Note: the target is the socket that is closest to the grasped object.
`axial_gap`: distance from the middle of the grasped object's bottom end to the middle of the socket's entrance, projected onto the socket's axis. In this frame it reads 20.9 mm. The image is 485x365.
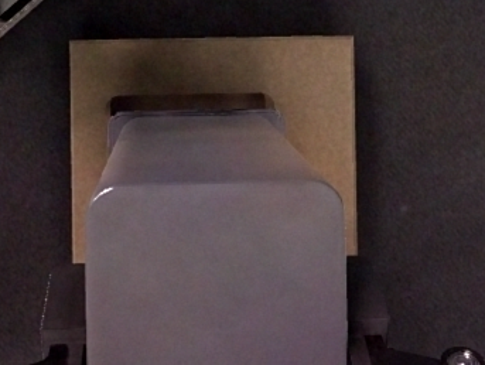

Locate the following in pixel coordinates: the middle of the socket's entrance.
(192, 198)
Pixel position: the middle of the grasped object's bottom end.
(198, 219)
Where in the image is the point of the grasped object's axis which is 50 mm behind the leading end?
(204, 260)
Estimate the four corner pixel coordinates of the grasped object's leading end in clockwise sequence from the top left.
(108, 111), (284, 107), (287, 325), (110, 332)
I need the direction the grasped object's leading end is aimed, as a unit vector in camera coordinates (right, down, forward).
[-0.07, 0.01, 1.00]
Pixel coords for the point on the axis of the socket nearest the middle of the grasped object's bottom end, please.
(194, 211)
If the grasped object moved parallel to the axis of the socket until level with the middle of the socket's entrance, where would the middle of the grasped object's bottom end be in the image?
(196, 206)
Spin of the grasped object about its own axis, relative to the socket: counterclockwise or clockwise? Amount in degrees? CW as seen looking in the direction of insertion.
0°
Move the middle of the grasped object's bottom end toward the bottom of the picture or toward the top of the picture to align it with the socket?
Up
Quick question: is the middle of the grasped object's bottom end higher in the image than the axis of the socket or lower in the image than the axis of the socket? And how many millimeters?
Lower, 2 mm
